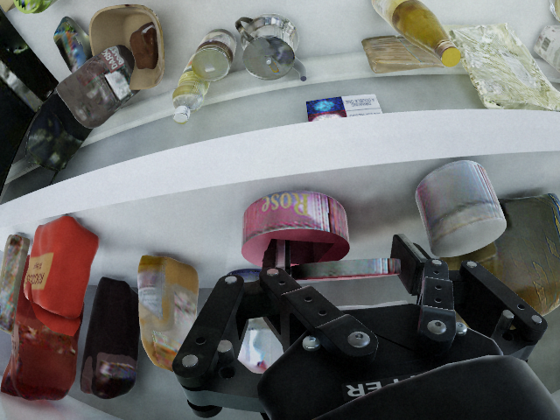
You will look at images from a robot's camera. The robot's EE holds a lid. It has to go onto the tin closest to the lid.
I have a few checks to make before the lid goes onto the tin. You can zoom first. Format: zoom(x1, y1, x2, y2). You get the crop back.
zoom(170, 100, 490, 420)
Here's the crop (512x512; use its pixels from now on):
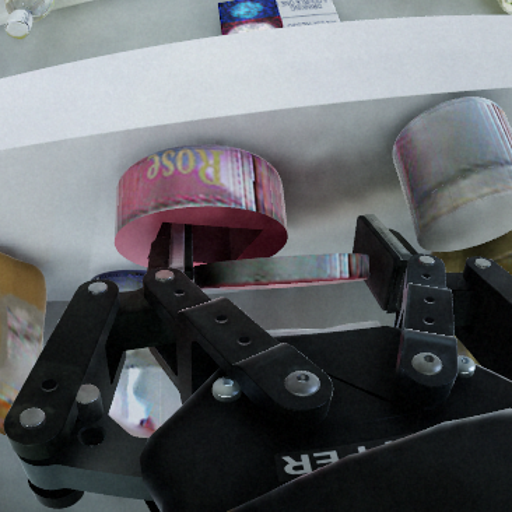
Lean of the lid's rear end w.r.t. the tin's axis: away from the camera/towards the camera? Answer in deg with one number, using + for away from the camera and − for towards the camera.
15.1
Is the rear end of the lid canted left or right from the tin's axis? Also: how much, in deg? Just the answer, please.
left, 2.1°
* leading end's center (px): (281, 264)
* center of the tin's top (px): (201, 246)
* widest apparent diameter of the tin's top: 175 px
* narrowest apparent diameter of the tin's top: 67 px
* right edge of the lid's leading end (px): (365, 257)
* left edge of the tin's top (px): (116, 251)
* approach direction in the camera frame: [-0.01, -0.85, 0.52]
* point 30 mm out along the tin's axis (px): (203, 323)
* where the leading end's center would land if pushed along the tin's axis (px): (278, 242)
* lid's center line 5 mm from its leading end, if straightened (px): (282, 276)
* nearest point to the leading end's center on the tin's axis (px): (202, 268)
